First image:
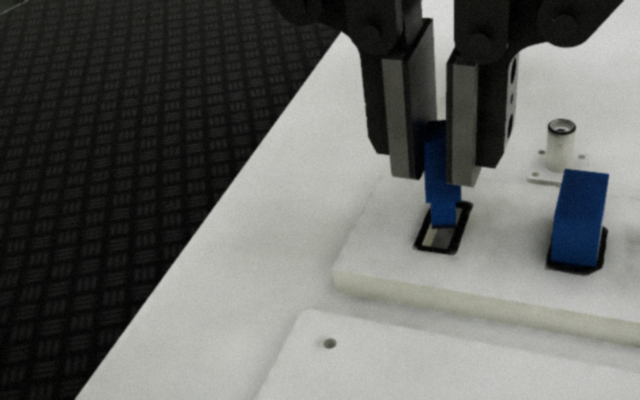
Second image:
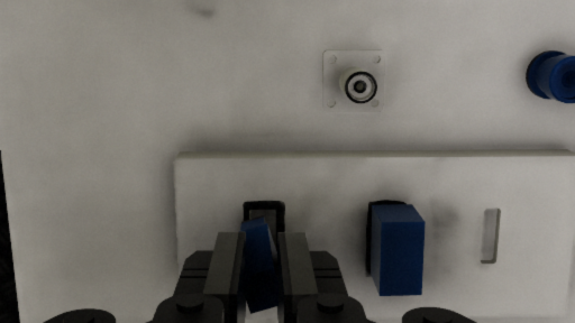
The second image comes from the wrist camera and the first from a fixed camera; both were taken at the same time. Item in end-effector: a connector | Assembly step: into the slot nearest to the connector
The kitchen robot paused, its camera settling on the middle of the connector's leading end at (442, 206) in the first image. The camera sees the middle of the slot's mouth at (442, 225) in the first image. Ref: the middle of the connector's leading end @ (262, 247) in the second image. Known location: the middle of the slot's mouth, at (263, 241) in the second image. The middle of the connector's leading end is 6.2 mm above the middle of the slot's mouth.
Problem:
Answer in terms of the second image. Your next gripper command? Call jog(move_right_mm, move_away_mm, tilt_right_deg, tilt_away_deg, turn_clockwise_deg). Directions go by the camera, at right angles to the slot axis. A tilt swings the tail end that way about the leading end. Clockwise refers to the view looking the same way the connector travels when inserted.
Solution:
jog(0.2, 0.5, 0, -2, 17)
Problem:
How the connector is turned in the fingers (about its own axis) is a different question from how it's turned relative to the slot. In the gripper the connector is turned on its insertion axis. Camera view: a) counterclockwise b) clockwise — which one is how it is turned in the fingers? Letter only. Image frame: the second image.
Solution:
a
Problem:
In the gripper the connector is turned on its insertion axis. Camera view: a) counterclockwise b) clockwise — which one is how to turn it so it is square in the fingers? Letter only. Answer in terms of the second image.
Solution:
b
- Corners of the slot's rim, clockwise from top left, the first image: (438, 202), (463, 206), (447, 249), (420, 245)
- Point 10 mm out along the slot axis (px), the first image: (442, 197)
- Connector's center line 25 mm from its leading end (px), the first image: (440, 133)
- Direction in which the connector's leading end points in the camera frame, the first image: [0.11, 0.77, 0.63]
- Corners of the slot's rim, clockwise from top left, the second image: (249, 209), (276, 209), (276, 272), (250, 272)
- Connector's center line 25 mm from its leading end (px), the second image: (262, 289)
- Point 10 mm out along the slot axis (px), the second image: (262, 254)
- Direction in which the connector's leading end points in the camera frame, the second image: [-0.04, -0.27, 0.96]
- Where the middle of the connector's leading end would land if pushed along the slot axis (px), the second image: (262, 239)
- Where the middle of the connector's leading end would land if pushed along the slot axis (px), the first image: (442, 224)
